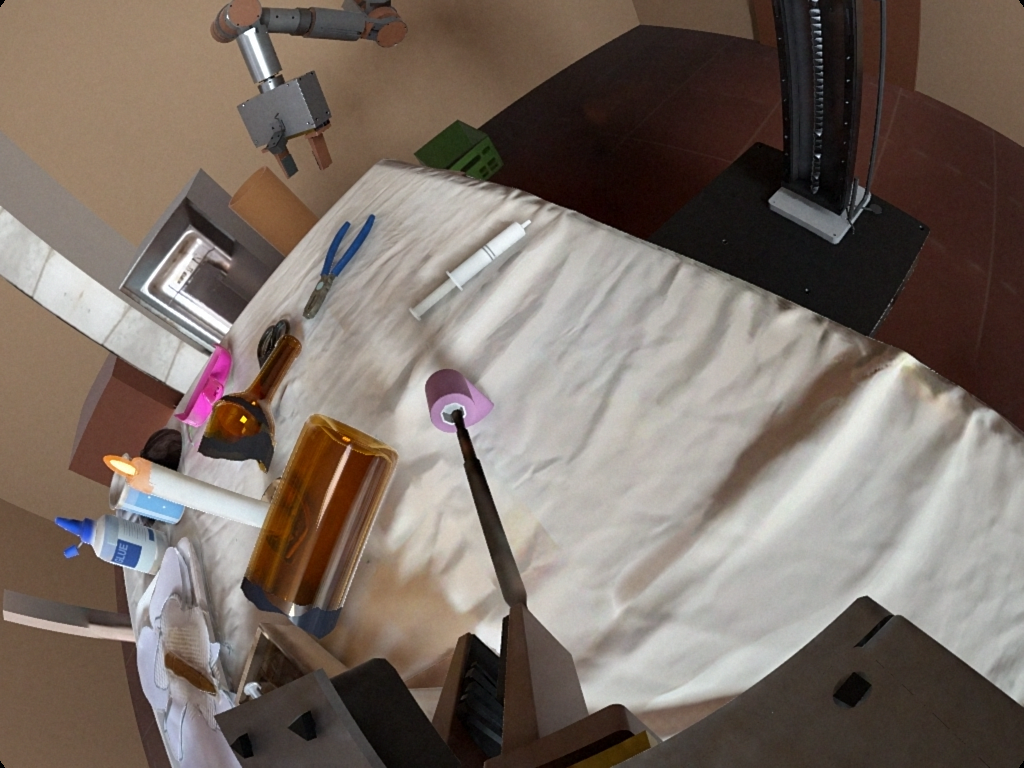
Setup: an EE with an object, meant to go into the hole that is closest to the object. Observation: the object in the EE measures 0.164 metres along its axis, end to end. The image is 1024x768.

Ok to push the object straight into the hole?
No. Move the object 2 mm farther from the camera. Then push it straight in.

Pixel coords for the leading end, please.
(456, 413)

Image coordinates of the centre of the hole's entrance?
(453, 413)

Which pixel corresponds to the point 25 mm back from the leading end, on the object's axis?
(464, 438)

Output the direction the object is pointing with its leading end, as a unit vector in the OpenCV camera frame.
[-0.26, -0.47, 0.84]

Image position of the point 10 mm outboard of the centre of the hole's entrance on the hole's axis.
(456, 423)

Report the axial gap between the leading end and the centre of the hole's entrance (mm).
4

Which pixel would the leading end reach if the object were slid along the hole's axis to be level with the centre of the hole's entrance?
(455, 409)
